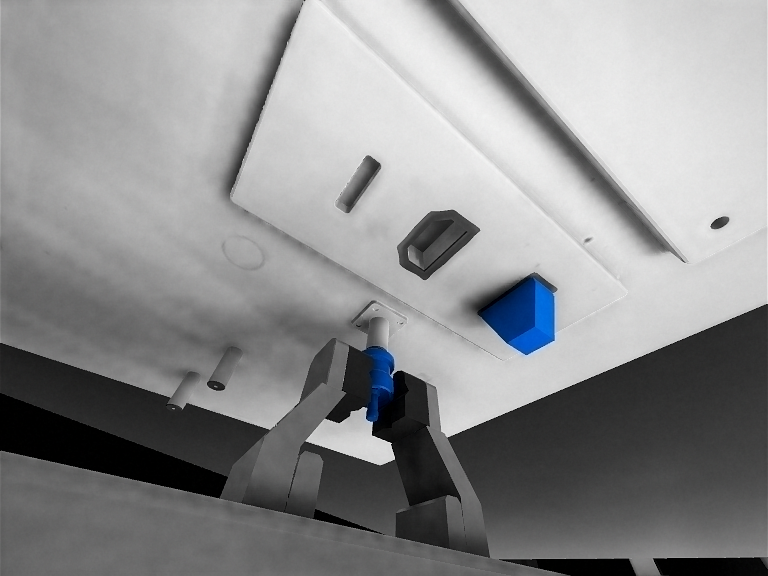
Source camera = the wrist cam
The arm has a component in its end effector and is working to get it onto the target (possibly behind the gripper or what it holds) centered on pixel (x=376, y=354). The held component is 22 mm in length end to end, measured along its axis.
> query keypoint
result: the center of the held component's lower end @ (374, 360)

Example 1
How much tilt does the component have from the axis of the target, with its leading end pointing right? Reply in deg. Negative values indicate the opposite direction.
-3
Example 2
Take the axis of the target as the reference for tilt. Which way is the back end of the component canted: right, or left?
It's canted right.
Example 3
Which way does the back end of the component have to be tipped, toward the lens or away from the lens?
Away from the lens
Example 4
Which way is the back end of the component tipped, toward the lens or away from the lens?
Toward the lens
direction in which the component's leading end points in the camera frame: [0.01, -0.60, 0.80]
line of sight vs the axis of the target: 54°
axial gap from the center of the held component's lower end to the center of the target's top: 3.1 mm
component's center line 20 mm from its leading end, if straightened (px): (368, 414)
